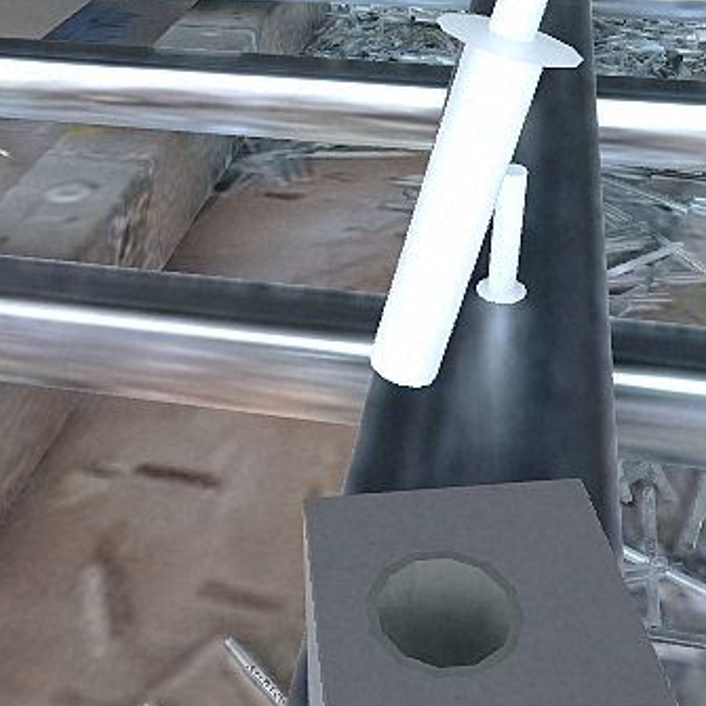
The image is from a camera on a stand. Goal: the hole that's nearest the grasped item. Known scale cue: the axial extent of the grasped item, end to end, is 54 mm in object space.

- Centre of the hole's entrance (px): (444, 610)
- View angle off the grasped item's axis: 58°
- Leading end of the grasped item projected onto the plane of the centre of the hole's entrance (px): (394, 597)
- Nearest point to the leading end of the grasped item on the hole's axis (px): (461, 378)
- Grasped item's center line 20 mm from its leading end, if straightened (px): (412, 102)
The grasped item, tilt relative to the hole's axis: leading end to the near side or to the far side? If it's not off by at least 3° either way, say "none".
Near side
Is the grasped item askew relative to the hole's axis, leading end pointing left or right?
Left
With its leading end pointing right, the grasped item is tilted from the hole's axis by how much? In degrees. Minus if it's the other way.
-13
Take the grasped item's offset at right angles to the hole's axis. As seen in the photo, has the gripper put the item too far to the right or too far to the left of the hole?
It has put it too far to the left.
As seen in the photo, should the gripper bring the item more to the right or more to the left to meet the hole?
It should bring it more to the right.
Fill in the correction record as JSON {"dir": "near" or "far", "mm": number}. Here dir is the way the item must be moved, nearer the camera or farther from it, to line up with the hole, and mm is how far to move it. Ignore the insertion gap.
{"dir": "near", "mm": 1}
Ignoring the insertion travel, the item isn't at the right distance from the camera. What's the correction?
Bring it closer to the camera.
